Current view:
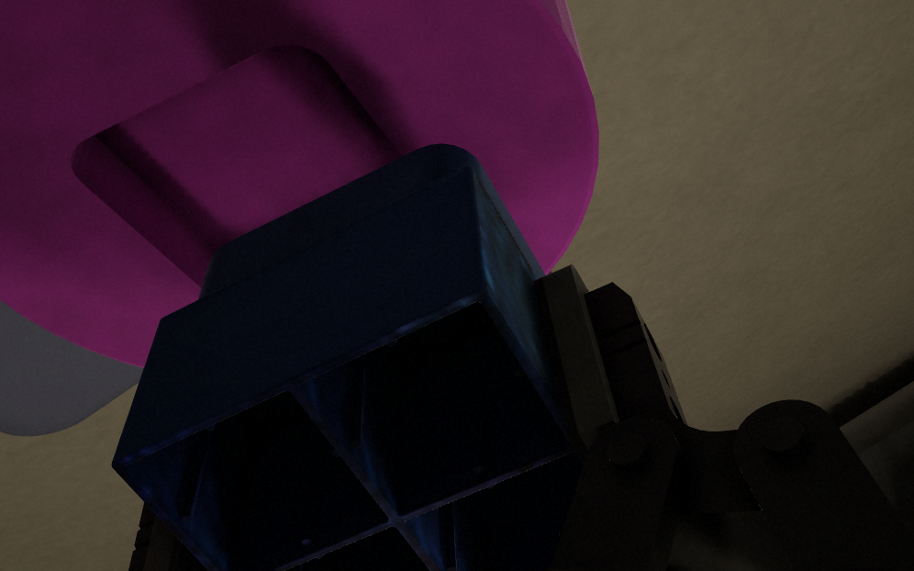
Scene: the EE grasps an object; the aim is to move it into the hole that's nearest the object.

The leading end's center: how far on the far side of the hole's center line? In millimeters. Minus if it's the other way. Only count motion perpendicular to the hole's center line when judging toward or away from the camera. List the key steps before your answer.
Leading end at (397, 308), hole at (262, 190)
Gap along the axis ≈ 29.1 mm
Pushed straight in, it lands at (391, 202)
Its miss has a component of 11.7 px away from the camera
Scale that way ≈ 3.31 px/mm
Offset = 11.7 / 3.31 = 3.5 mm
Answer: 3.5
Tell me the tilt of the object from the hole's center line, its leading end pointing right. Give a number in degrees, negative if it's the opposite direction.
3
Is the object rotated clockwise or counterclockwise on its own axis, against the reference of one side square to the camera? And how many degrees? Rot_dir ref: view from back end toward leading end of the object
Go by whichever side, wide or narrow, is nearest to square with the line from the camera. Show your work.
Across its leading end, its midline runs from (272, 365) to (530, 247)
Square to the camera, that would run from (249, 307) to (544, 308)
So it's rolled about 30° counterclockwise
Answer: counterclockwise, 30°
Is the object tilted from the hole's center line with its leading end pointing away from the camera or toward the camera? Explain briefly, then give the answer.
If it were straight, the object would be seen about 51° from end-on
It's seen about 36° from end-on
Its back end leans 51 - 36 = 15° toward the camera, so its leading end points away from the camera
Answer: away
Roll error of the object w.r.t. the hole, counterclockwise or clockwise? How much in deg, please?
clockwise, 1°
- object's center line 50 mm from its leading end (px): (396, 498)
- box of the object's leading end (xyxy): [190, 127, 591, 457]
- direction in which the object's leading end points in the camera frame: [-0.02, -0.50, 0.87]
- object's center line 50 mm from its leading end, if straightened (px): (411, 548)
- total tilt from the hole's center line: 16°
